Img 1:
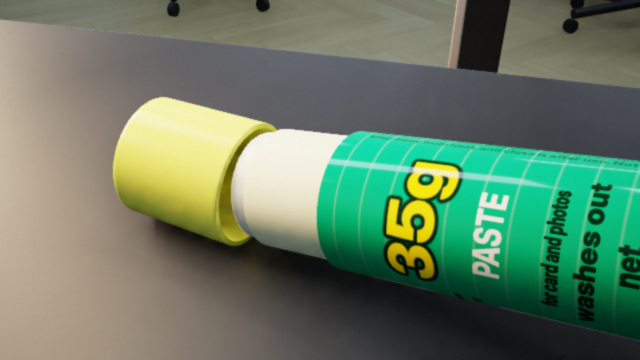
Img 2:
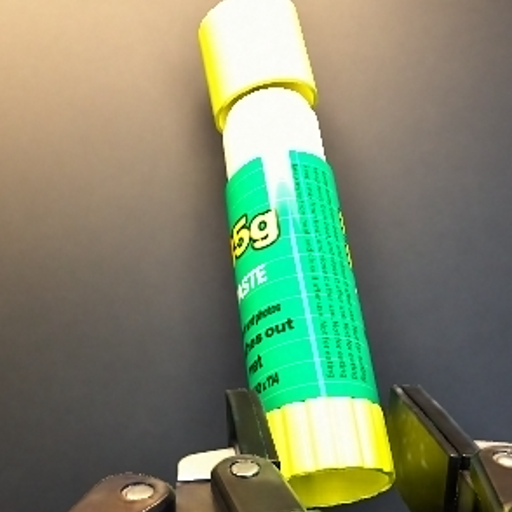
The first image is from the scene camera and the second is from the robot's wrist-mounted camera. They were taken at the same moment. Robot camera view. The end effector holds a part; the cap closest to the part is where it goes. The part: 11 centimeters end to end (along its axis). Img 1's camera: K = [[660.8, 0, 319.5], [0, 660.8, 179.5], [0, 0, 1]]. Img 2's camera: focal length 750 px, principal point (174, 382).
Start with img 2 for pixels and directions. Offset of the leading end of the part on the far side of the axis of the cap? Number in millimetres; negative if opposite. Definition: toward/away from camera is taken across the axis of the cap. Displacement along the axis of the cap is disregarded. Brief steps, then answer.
Img 2: leading end at (267, 120), cap at (266, 112)
Img 1: leading end at (264, 184), cap at (252, 185)
Let g be the gap along the axis, d the offset away from img 2's camera, and s the offset to the right in img 2
s ≈ -0.1 mm
In img 2 it looks 2.3 mm out along the axis: 0.85 g + 0.52 d = 2.3
In img 1 it looks -0.9 mm across the axis (down is positive): 0.63 d - 0.78 s = -0.9
Solving: g = 3.7 mm, d = -1.6 mm
=> -1.6
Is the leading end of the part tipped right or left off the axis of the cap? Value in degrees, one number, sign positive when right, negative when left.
3
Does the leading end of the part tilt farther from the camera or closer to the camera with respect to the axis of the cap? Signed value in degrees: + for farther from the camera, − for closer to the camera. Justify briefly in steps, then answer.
If it were straight, the part would be seen about 59° from end-on
It's seen about 47° from end-on
Its back end leans 59 - 47 = 12° closer to the camera, so its leading end points farther from the camera
=> 12
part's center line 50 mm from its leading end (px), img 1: (469, 220)
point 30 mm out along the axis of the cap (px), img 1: (368, 221)
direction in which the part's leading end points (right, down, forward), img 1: [-0.83, -0.13, 0.54]
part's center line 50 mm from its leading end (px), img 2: (291, 266)
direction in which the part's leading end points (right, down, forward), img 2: [-0.07, -0.90, 0.43]
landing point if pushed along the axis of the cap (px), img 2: (265, 109)
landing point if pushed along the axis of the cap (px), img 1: (251, 180)
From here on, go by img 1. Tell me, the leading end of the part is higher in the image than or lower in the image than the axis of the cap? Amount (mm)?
higher, 0.9 mm
